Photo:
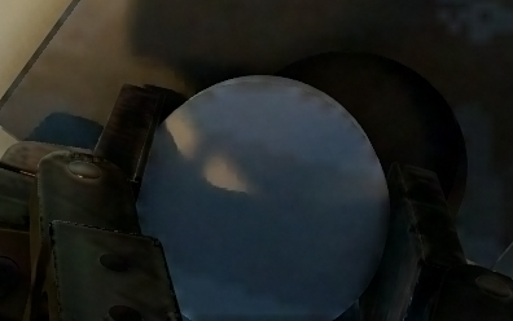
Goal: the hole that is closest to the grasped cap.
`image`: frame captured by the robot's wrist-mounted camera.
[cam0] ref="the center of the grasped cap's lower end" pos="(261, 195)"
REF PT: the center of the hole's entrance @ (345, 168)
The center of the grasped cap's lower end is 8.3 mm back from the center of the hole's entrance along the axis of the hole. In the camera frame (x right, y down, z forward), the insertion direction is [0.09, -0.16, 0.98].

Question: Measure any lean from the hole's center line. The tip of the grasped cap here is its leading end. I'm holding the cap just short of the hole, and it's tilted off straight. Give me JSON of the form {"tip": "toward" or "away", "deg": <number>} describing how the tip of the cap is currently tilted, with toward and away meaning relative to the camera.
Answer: {"tip": "away", "deg": 9.4}

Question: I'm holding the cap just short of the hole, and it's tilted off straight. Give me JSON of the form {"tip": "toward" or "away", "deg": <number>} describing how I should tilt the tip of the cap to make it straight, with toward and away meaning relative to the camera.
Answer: {"tip": "toward", "deg": 9.4}

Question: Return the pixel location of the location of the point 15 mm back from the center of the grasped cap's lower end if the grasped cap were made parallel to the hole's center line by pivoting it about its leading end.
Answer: (260, 226)

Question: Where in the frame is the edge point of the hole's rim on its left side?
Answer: (225, 176)

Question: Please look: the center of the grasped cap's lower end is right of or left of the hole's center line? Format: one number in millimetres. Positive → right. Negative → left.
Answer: -14.2

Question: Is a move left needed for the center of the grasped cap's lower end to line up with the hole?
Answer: no

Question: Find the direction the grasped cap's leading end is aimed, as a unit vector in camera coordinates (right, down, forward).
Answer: [0.12, 0.00, 0.99]

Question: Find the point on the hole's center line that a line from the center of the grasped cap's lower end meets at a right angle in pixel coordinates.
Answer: (348, 183)

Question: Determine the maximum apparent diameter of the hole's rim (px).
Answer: 242 px

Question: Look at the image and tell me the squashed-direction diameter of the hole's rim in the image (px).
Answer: 230 px

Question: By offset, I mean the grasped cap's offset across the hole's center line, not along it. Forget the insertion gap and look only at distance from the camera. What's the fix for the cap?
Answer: Move it toward the camera.

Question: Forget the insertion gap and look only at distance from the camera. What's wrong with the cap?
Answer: Too far from the camera.

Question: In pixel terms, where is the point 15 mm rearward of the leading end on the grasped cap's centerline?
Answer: (258, 210)

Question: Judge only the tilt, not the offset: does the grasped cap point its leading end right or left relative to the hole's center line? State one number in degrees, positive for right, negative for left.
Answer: 0.9

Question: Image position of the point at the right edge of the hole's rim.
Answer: (467, 160)

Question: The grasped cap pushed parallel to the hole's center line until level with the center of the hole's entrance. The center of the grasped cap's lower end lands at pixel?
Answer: (262, 179)

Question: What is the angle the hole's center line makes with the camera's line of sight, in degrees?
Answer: 17.4°
